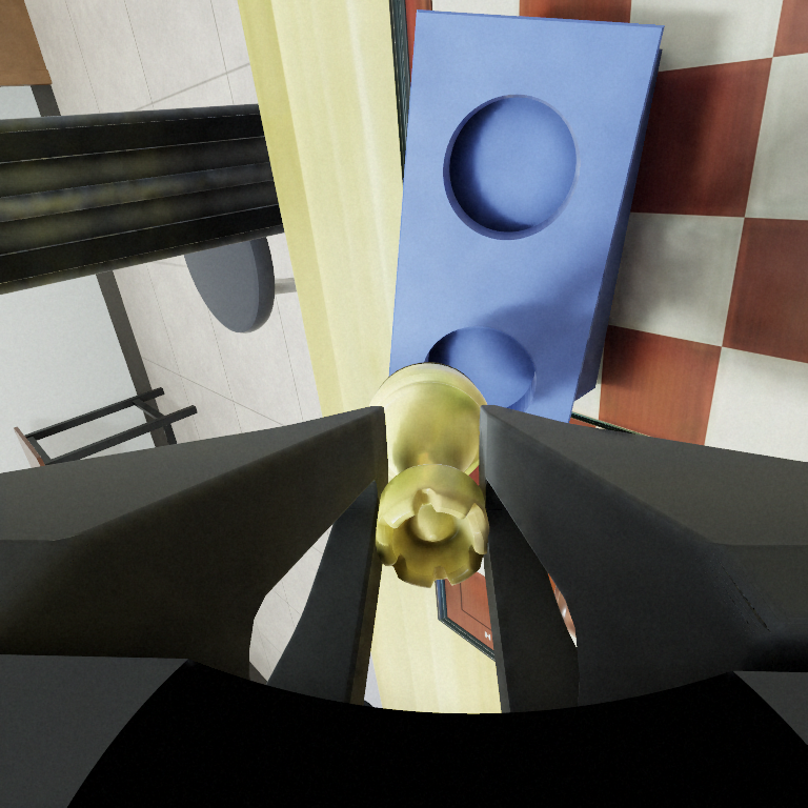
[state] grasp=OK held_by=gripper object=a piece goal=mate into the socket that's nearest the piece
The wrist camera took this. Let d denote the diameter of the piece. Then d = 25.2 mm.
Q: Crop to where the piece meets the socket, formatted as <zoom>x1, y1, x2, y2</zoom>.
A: <zoom>110, 160, 570, 620</zoom>
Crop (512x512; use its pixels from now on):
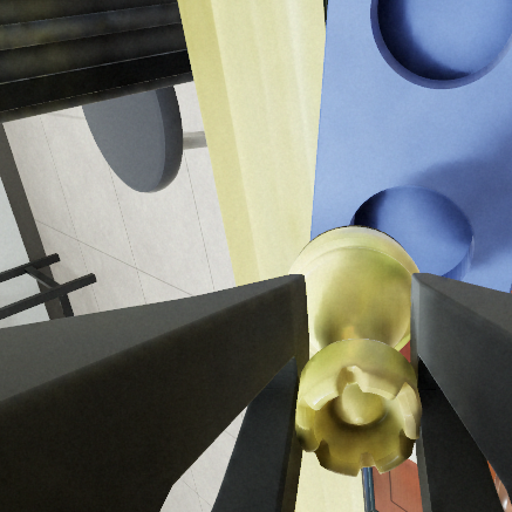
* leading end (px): x=353, y=282
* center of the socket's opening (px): x=408, y=246
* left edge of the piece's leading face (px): x=291, y=270
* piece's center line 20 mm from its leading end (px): x=355, y=339
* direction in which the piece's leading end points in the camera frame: [0.02, -0.43, 0.90]
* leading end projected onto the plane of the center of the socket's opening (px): x=371, y=232
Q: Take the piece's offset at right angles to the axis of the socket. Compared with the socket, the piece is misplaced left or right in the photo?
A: Left
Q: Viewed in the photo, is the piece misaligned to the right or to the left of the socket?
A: Left
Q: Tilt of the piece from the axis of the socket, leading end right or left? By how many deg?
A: 10 degrees left
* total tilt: 10 degrees
